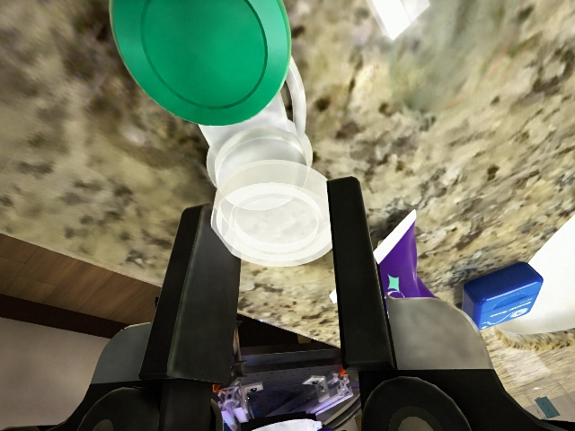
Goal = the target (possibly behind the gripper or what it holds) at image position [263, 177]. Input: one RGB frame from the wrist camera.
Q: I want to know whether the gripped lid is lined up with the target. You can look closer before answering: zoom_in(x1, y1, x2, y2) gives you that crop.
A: zoom_in(200, 110, 390, 300)
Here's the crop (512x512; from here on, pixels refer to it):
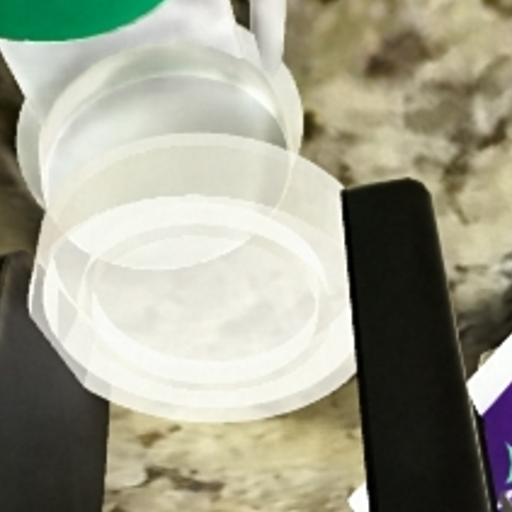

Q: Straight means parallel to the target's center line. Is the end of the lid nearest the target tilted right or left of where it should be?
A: right

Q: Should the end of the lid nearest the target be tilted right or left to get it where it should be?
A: left

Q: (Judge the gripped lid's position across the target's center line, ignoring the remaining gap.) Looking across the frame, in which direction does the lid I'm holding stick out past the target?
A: To the right.

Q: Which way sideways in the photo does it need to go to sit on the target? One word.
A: left

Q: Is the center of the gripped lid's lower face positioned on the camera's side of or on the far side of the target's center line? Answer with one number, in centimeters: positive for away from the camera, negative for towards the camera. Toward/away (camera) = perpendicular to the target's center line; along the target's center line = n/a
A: 0.2

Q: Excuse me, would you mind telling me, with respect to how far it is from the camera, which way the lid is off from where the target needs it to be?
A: Too far from the camera

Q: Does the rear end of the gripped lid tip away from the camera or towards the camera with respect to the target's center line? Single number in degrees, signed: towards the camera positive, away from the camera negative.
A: -3

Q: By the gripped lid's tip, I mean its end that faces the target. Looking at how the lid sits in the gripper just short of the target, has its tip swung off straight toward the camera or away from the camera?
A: Its tip has swung 3° toward the camera.
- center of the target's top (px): (170, 180)
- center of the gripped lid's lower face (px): (208, 268)
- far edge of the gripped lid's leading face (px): (231, 367)
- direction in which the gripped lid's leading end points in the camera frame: [0.02, -0.73, 0.68]
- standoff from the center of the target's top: 1.2 cm
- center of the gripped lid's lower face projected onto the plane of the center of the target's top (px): (190, 194)
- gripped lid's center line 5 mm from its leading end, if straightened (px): (216, 303)
